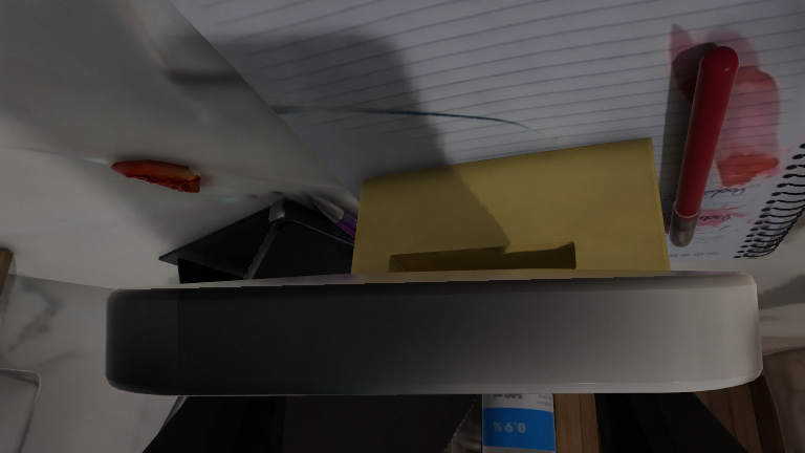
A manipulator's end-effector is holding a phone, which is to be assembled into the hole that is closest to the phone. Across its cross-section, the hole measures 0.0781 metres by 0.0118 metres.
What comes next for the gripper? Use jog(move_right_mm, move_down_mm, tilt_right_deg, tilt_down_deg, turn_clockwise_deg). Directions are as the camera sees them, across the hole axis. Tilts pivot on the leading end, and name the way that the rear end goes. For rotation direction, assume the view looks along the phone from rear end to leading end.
jog(12.7, -12.3, -15, -21, 1)
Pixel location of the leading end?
(438, 285)
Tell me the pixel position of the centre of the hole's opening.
(475, 261)
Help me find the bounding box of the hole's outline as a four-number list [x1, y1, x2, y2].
[387, 240, 576, 280]
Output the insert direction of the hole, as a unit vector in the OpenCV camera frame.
[0.37, 0.40, 0.84]
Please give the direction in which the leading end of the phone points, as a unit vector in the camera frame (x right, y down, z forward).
[0.09, 0.08, 0.99]
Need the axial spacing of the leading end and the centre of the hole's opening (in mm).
11 mm
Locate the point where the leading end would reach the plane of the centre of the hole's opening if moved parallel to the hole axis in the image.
(447, 294)
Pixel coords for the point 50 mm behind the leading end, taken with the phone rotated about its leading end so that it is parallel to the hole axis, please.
(387, 235)
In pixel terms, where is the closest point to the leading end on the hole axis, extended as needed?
(468, 251)
